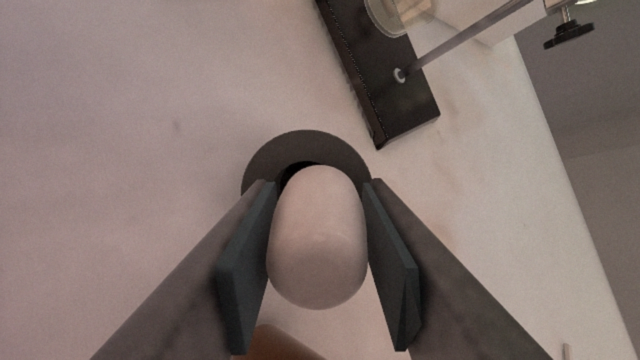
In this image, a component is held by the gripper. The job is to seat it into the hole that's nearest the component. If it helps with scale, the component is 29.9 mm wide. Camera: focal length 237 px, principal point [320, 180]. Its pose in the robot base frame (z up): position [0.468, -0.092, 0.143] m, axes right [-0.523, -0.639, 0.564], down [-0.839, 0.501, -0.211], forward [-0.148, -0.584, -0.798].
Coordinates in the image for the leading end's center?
[320, 200]
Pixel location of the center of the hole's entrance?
[306, 198]
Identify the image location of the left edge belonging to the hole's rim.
[269, 197]
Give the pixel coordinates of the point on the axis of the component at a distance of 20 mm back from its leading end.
[318, 225]
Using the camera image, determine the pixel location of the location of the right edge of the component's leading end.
[357, 201]
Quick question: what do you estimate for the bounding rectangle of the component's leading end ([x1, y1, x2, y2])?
[283, 164, 357, 233]
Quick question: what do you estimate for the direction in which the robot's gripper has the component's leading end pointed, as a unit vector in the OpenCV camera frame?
[0.02, -0.30, 0.95]
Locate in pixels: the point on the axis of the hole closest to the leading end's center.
[306, 200]
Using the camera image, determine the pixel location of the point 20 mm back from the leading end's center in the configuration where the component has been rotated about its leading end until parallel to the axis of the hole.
[318, 217]
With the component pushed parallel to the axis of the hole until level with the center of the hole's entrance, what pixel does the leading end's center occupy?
[320, 198]
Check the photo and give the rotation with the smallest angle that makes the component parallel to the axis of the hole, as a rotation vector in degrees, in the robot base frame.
[4, 5, -5]
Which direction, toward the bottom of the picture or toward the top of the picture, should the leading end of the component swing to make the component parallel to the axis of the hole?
down
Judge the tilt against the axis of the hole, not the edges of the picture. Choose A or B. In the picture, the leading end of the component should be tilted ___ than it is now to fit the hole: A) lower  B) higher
A
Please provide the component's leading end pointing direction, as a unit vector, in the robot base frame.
[0.10, -0.72, -0.69]
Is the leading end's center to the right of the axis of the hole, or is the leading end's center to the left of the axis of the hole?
right
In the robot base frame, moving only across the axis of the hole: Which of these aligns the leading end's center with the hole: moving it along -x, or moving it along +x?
+x
